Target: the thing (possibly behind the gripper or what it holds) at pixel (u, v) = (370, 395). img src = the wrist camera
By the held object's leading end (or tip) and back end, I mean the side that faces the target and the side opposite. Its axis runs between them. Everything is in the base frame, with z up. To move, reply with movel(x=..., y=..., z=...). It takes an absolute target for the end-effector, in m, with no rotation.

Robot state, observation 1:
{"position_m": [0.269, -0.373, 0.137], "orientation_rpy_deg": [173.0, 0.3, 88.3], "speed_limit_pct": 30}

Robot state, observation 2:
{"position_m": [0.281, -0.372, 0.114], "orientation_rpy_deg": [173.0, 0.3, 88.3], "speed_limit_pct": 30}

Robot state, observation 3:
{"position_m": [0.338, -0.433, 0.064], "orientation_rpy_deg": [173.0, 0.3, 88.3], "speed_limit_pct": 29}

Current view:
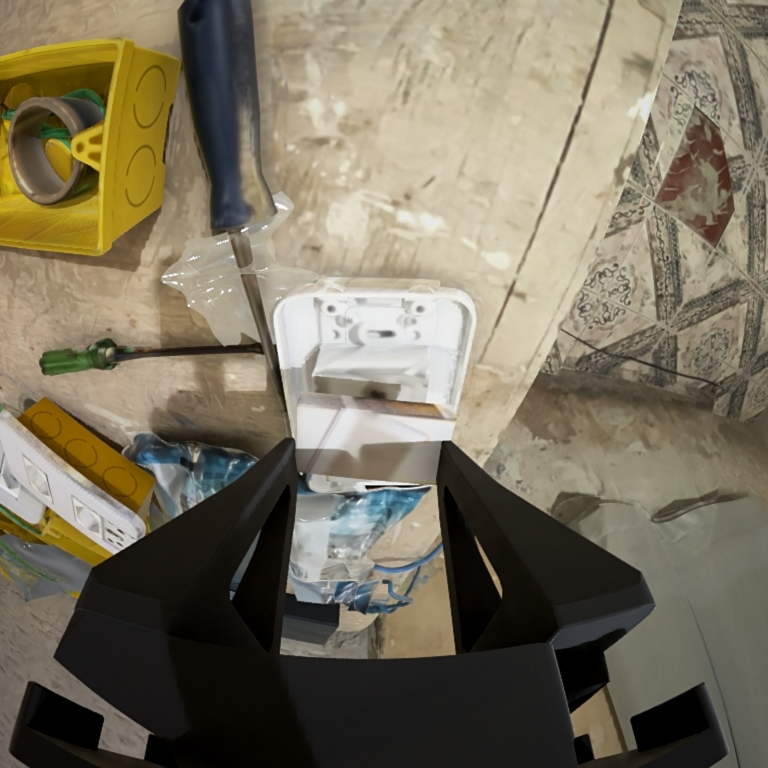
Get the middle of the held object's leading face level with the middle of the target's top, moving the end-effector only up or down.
movel(x=0.338, y=-0.433, z=0.030)
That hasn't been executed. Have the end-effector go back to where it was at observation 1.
movel(x=0.269, y=-0.373, z=0.137)
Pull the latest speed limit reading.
29%
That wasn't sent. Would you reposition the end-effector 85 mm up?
movel(x=0.338, y=-0.433, z=0.149)
